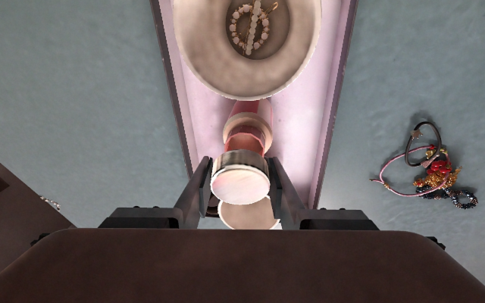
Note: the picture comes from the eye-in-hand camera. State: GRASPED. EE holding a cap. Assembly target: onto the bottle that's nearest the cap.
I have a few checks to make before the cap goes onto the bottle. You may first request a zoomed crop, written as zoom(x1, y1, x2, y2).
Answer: zoom(160, 120, 260, 220)
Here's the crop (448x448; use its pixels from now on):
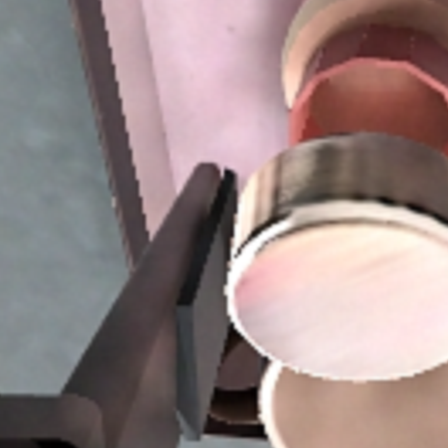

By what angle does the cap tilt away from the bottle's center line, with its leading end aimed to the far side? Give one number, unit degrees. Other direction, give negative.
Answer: -11

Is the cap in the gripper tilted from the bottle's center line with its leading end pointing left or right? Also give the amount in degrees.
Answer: Left, 9°

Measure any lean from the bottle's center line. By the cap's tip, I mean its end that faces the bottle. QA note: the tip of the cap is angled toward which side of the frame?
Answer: Left
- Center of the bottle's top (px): (377, 140)
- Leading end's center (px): (361, 217)
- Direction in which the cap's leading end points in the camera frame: [0.01, -0.69, 0.73]
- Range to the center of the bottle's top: 18.3 cm
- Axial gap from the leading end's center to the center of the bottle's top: 26.0 mm
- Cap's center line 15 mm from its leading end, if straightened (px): (348, 274)
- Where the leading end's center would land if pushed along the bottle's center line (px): (379, 138)
